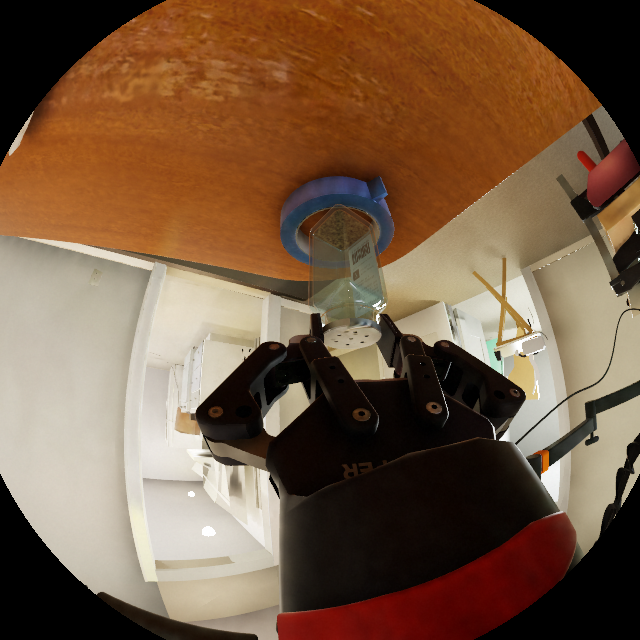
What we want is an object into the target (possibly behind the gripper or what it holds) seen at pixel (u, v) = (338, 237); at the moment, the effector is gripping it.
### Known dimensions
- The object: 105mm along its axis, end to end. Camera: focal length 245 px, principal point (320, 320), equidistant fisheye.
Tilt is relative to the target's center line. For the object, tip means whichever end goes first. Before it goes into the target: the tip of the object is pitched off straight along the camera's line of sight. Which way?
Away from the lens

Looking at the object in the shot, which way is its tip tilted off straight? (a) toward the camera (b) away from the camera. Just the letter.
b

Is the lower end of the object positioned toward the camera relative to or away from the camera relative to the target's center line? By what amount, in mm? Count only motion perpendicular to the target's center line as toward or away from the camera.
toward, 17.2 mm

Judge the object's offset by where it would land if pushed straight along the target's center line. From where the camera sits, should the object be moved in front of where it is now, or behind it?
behind

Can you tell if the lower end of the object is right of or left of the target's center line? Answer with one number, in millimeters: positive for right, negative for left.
3.8

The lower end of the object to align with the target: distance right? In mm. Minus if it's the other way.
-3.8

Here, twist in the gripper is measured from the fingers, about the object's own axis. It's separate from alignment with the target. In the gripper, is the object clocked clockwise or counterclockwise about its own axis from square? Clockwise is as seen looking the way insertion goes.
clockwise

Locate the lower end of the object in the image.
(340, 227)

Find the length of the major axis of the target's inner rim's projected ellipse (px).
81 px

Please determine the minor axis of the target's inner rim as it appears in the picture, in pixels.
53 px

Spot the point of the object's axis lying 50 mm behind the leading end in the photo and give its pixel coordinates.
(345, 270)

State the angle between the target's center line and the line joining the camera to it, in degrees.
48.3 deg

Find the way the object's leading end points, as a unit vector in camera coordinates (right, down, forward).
[-0.01, -0.89, 0.46]

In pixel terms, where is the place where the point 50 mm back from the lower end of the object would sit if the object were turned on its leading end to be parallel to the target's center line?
(346, 273)

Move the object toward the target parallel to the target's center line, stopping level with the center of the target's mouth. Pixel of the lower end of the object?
(340, 224)
